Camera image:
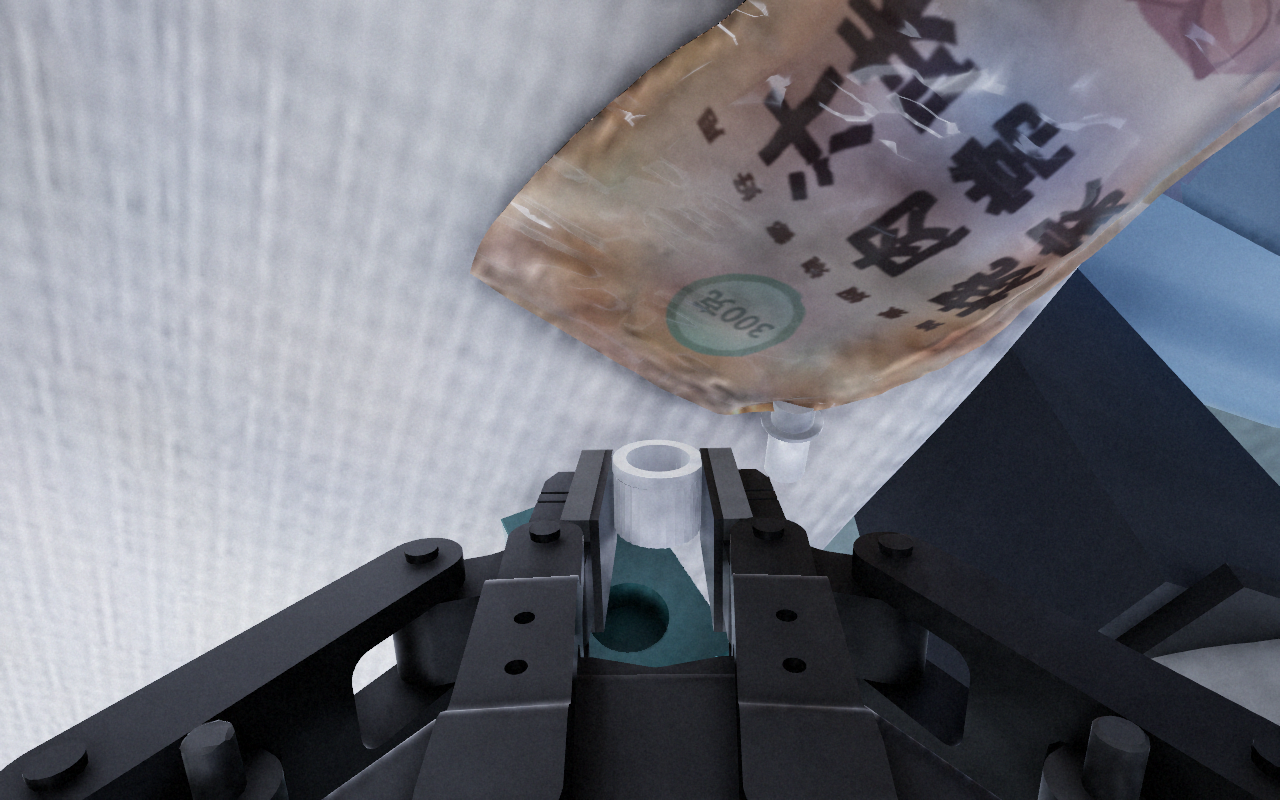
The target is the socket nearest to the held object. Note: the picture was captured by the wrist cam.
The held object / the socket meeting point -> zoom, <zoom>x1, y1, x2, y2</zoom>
<zoom>460, 430, 760, 730</zoom>
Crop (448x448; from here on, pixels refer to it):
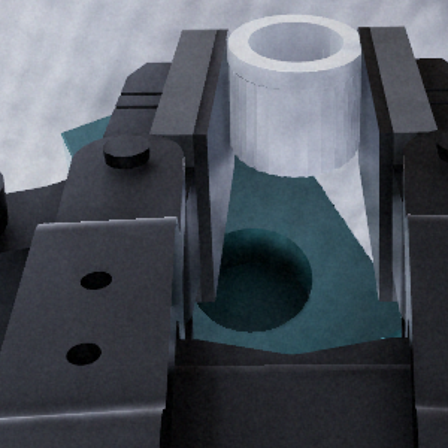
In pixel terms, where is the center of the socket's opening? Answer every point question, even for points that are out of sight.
(252, 278)
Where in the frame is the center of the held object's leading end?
(294, 144)
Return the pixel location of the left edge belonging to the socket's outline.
(191, 279)
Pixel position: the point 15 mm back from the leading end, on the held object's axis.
(295, 51)
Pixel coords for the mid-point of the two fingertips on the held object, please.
(295, 109)
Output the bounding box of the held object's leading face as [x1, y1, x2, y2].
[230, 113, 359, 179]
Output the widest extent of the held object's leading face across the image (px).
129 px
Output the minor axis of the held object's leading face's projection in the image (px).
66 px
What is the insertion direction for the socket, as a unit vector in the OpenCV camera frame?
[0.01, 0.78, 0.63]
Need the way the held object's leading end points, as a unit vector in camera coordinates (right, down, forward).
[0.00, 0.94, 0.35]
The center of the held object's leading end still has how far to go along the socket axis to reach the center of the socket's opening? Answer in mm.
33.3 mm
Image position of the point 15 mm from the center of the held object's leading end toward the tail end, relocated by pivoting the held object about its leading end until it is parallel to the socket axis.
(294, 71)
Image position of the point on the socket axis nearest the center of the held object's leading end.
(246, 143)
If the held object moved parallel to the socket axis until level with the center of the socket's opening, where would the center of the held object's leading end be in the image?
(294, 279)
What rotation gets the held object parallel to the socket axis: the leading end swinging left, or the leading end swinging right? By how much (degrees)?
Right, 1 degree
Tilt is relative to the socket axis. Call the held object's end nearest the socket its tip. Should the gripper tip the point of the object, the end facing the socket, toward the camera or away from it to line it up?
Away from it
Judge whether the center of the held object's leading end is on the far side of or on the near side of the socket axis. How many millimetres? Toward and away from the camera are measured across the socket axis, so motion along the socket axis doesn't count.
Near side, 0.5 mm
